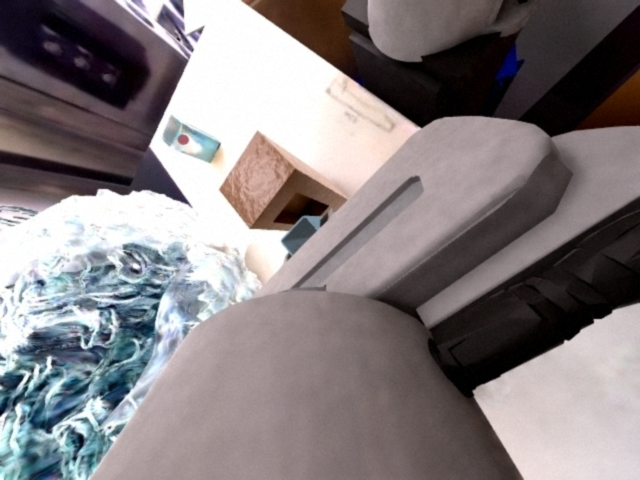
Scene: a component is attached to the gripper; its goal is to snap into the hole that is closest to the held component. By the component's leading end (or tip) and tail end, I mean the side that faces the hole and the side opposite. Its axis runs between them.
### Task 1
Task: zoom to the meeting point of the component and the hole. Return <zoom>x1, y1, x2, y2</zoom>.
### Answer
<zoom>240, 160, 370, 290</zoom>
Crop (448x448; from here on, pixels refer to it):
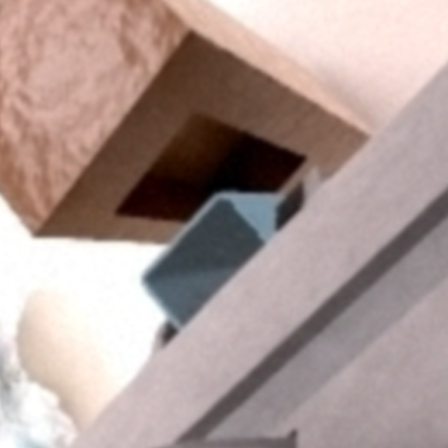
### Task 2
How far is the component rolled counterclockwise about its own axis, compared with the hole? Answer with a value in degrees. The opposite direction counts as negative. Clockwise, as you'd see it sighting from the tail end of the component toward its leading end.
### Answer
0
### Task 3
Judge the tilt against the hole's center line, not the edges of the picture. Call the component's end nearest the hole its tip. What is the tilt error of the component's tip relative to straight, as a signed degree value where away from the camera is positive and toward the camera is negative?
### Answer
-6°
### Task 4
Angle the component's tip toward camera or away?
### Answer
away
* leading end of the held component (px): (239, 229)
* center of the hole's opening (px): (224, 181)
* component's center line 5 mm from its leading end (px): (251, 243)
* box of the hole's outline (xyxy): [112, 111, 308, 229]
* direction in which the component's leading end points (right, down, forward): [-0.65, -0.74, 0.17]
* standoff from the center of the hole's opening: 13.9 mm
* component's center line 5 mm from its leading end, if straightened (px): (251, 243)
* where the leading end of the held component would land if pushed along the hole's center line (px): (207, 193)
